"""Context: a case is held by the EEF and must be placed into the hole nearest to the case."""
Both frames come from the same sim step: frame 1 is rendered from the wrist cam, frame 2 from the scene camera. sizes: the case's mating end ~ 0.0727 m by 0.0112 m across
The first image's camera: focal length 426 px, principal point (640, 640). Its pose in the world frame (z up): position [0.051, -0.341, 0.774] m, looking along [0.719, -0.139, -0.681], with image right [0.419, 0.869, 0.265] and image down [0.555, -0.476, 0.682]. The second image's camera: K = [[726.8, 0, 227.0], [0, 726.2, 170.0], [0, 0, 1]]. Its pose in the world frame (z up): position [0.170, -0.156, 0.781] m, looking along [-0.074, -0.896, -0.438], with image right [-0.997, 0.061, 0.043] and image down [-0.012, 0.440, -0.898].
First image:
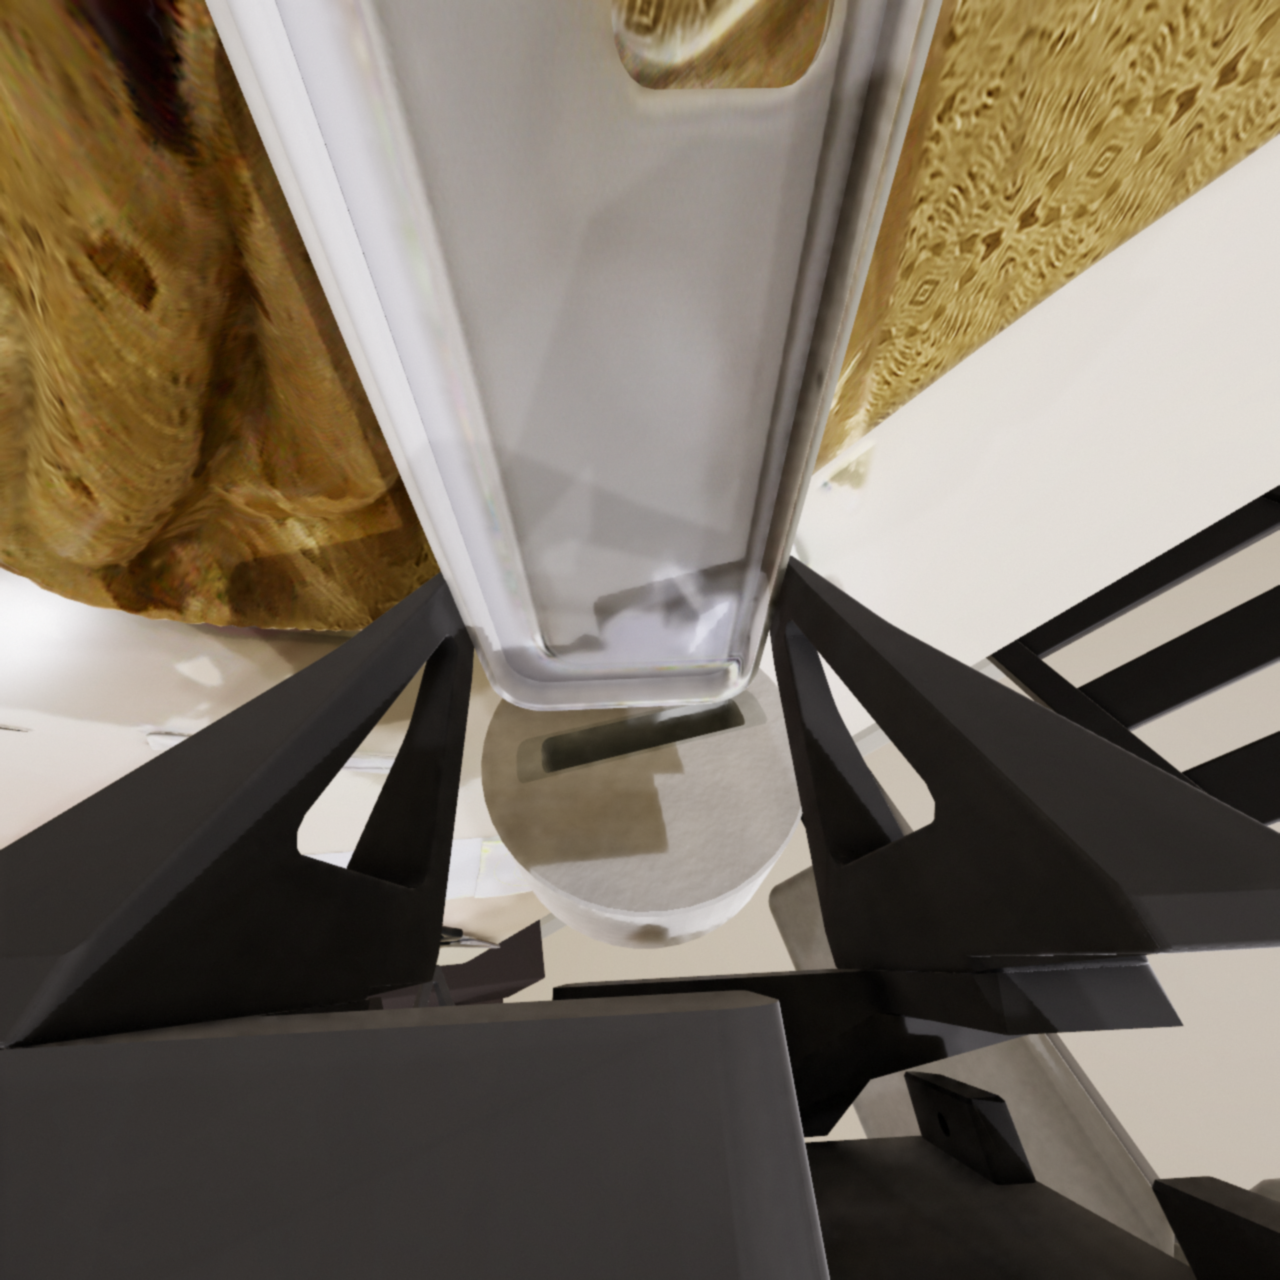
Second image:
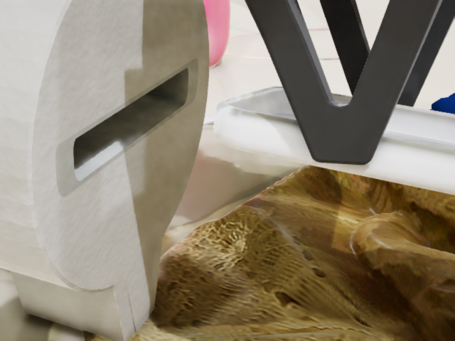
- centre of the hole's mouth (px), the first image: (644, 731)
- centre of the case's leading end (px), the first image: (626, 695)
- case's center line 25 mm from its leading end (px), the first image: (623, 635)
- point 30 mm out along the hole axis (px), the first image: (646, 679)
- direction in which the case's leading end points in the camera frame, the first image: [0.01, 0.71, 0.70]
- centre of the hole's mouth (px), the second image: (138, 118)
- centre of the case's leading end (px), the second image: (243, 108)
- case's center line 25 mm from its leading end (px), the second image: (319, 123)
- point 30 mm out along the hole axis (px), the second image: (223, 135)
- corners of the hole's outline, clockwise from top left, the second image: (72, 140), (188, 66), (187, 101), (75, 184)
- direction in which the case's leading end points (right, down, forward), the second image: [-0.93, -0.20, 0.31]
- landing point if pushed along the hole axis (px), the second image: (150, 91)
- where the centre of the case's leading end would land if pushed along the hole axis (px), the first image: (628, 753)
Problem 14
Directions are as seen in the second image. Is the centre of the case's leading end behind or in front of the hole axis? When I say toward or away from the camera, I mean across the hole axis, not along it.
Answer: behind
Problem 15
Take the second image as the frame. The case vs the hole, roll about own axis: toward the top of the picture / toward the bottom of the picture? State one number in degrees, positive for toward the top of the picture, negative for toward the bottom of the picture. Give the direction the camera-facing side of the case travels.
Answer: +13
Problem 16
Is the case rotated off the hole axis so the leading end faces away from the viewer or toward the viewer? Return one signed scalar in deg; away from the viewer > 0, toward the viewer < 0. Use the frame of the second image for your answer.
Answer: -1
